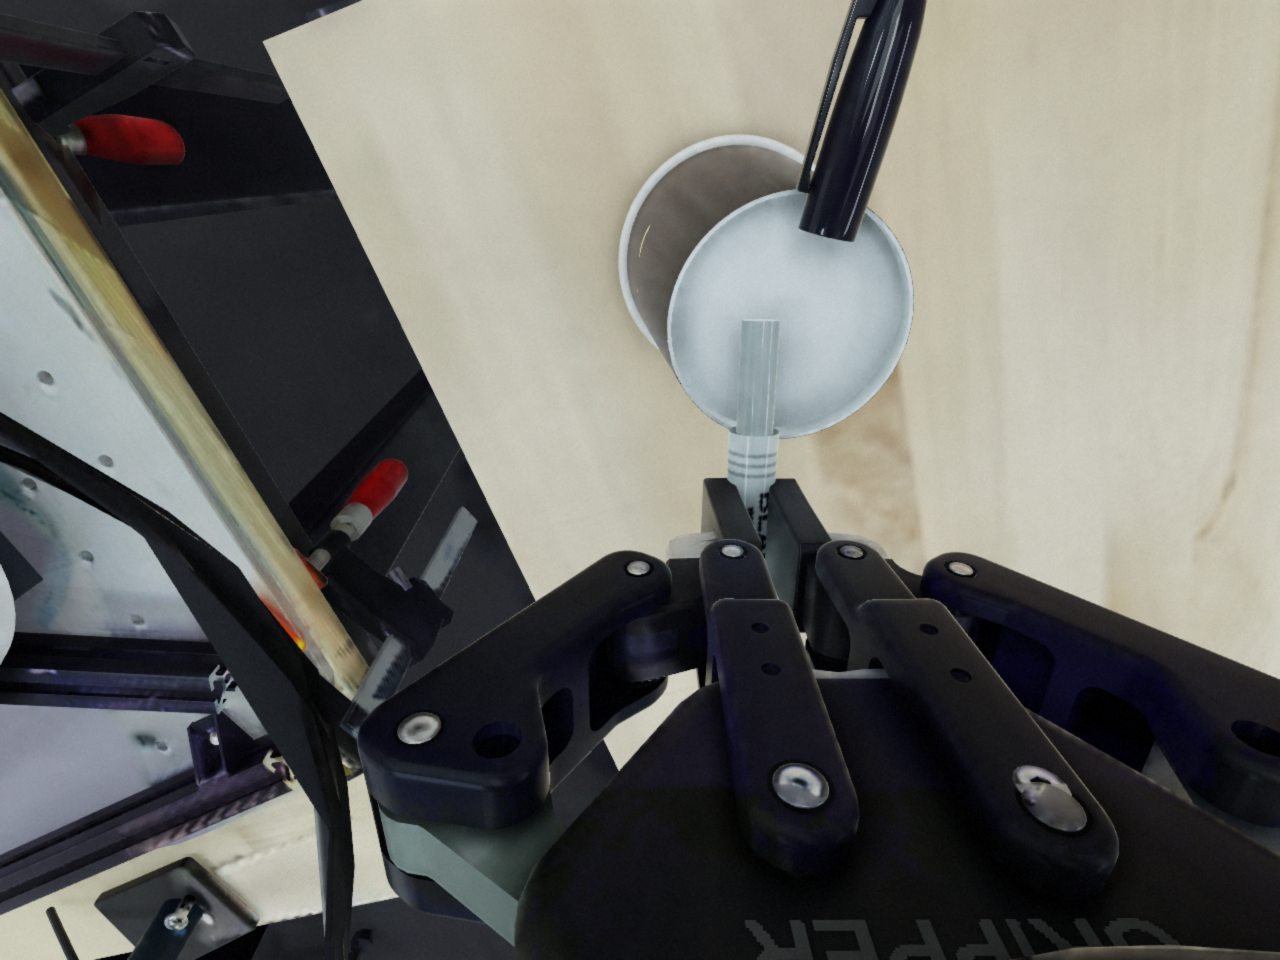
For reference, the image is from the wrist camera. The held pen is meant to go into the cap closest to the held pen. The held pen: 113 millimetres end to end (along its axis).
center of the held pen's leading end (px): (760, 320)
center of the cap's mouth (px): (825, 235)
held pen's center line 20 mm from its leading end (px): (755, 404)
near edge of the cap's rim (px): (826, 237)
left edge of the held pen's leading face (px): (741, 319)
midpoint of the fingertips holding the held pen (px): (748, 511)
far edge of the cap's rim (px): (825, 234)
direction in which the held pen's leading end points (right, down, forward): [0.00, -0.95, -0.30]
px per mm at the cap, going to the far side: 0.3
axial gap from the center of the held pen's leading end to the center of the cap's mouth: 20.8 mm
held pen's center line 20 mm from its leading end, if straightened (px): (737, 399)
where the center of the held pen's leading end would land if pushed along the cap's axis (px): (788, 227)
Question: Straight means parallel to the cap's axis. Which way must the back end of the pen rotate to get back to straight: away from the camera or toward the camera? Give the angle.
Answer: Away from the camera, 7°
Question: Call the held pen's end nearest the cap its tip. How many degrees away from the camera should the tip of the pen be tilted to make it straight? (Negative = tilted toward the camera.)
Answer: -7°
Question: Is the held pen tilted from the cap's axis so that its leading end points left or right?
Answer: left
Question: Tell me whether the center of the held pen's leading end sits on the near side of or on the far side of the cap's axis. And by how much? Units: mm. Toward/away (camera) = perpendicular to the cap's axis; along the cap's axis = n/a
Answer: Unclear from this view: somewhere between 14.0 mm to the near side and 2.0 mm to the far side. I'd look again from closer, or from another side.
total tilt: 15°
